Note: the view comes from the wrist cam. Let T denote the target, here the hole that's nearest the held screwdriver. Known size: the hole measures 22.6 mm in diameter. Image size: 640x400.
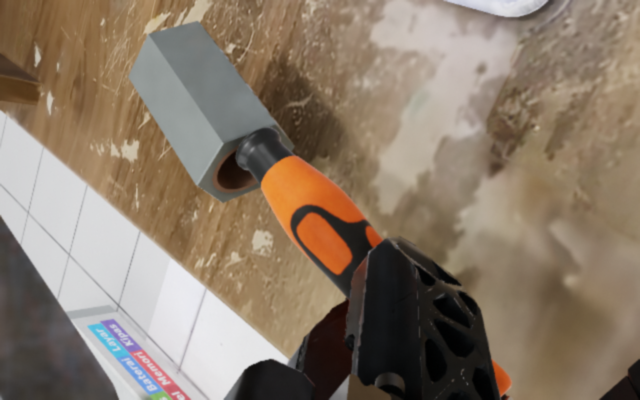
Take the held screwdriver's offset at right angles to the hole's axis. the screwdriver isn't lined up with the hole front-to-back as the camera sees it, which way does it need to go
back, away from the camera
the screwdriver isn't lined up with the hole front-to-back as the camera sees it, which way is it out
forward, toward the camera
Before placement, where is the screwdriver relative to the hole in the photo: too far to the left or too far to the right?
It's too far to the right.
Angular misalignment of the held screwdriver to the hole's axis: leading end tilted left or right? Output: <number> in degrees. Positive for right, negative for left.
-5
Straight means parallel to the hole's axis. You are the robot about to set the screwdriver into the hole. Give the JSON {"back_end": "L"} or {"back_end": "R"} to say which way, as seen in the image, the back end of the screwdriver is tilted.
{"back_end": "R"}
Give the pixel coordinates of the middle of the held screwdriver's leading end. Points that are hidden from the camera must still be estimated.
(254, 143)
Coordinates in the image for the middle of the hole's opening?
(248, 165)
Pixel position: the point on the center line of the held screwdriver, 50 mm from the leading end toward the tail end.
(358, 261)
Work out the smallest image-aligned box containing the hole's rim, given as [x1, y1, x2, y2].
[217, 140, 277, 189]
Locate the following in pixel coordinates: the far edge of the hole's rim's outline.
(258, 179)
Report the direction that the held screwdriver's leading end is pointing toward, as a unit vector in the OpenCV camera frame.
[-0.61, -0.68, 0.40]
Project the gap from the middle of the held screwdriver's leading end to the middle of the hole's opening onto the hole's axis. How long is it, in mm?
3 mm
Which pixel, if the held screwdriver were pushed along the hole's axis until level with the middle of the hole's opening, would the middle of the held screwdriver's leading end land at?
(249, 137)
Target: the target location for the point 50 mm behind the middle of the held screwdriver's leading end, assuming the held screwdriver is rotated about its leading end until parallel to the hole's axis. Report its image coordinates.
(345, 270)
